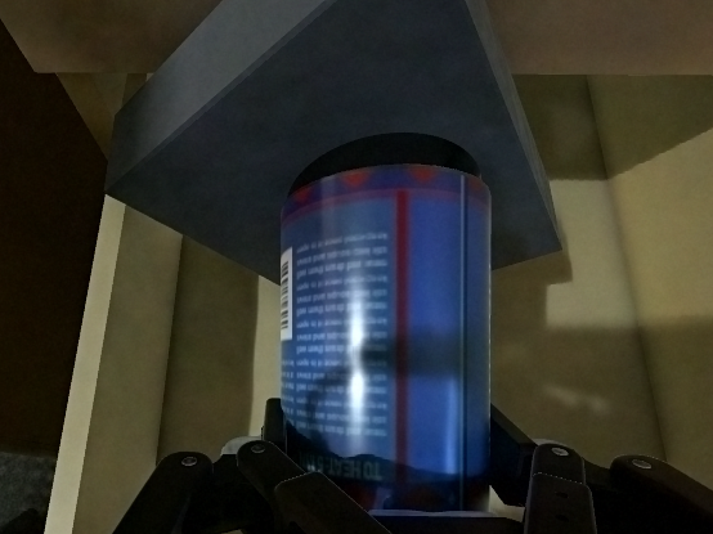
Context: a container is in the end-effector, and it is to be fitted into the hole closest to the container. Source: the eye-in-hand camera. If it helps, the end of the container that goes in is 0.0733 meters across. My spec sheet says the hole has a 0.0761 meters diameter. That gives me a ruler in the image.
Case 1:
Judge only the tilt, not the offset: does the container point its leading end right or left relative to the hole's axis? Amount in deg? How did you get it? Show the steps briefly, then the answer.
Leading end at [380, 209]
50 mm back along its center line: [380, 344]
If it were straight, that would be at [389, 337]
The difference has a component of 10.0 px left
At about 2.91 px/mm, that's 10.0 / 2.91 = 3.4 mm
Its back end leans asin(3.4 / 50) = 4° that way, so its leading end points right
Answer: right, 4°
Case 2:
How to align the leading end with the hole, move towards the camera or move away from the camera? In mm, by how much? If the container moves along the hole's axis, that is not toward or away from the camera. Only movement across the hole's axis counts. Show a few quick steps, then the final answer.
Leading end at [380, 209], hole at [379, 207]
Gap along the axis ≈ 10.6 mm
Pushed straight in, it lands at [378, 185]
Its miss has a component of 22.5 px towards the camera
Scale that way ≈ 1.64 px/mm
Offset = 22.5 / 1.64 = 13.7 mm
Answer: away, 13.7 mm
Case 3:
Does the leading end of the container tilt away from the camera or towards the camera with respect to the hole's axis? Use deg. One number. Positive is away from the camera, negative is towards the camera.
-16
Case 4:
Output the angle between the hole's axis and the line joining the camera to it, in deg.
54°
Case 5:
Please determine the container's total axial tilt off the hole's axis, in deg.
16°
